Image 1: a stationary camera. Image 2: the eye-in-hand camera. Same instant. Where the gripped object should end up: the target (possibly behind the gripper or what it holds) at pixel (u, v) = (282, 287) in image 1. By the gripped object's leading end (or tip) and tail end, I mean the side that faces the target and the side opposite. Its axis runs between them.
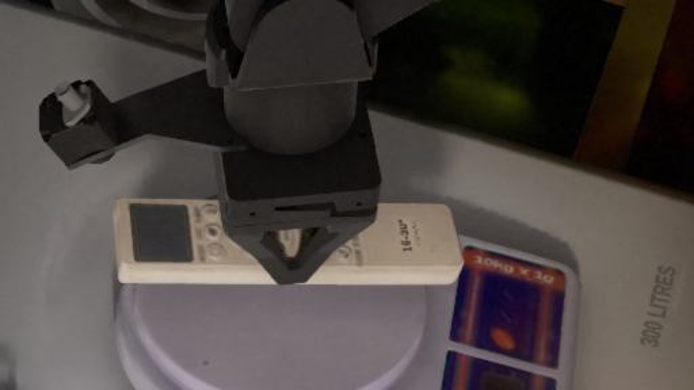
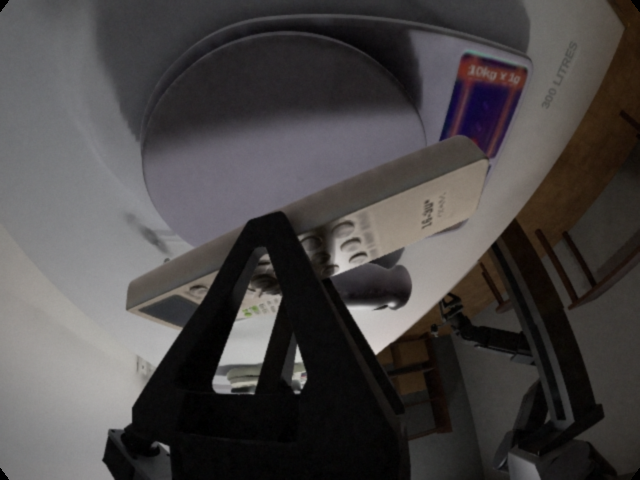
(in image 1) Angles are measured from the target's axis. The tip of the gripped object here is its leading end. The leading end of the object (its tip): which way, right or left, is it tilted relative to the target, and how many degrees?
Left, 8°
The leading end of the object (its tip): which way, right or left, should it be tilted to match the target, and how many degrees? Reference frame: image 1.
Right, 8°
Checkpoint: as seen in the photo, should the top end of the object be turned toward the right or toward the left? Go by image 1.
left
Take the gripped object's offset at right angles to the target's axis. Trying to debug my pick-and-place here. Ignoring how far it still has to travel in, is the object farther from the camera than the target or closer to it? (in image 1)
Closer
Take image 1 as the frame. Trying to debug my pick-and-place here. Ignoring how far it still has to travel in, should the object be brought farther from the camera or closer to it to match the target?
Farther
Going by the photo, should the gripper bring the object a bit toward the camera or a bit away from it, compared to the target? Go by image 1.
A bit away from the camera, 1.6 mm.
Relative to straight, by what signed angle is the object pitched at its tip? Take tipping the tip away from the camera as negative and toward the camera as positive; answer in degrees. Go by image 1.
-5°
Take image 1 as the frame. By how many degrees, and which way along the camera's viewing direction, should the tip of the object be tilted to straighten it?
5° toward the camera
